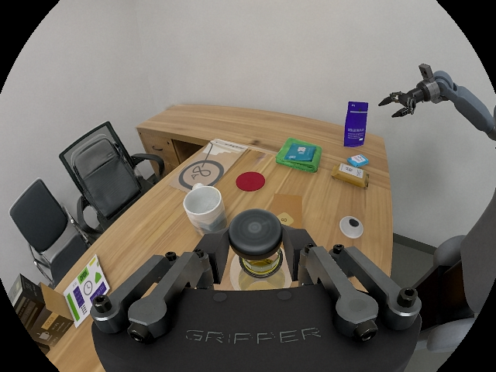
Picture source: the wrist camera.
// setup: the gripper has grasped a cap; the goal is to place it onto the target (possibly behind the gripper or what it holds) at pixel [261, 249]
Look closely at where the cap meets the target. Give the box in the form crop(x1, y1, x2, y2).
crop(200, 180, 310, 290)
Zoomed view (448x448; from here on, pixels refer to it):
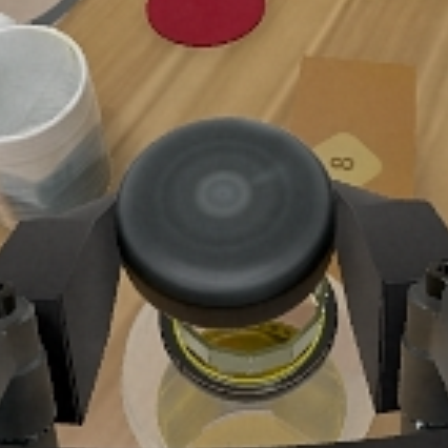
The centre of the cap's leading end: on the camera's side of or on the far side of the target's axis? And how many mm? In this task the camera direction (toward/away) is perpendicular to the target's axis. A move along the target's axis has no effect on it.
Camera's side, 2 mm
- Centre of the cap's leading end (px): (227, 233)
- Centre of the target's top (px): (248, 284)
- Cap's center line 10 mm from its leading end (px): (224, 204)
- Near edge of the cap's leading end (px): (230, 331)
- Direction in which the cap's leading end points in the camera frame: [0.08, 0.74, 0.67]
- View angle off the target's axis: 27°
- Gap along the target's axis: 26 mm
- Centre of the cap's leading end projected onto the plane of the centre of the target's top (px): (231, 295)
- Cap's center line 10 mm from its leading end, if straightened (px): (225, 204)
